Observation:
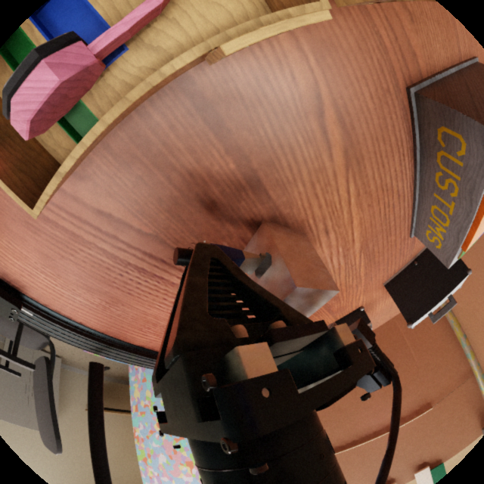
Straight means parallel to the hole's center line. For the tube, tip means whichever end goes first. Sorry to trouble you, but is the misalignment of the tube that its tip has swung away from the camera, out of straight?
Yes
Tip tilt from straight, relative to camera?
3.9° away from the camera.
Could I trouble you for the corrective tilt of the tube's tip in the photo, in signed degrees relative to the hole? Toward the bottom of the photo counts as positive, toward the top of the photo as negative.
+4.6°
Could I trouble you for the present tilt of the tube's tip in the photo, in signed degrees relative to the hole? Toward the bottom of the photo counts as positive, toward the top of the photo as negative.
-4.6°
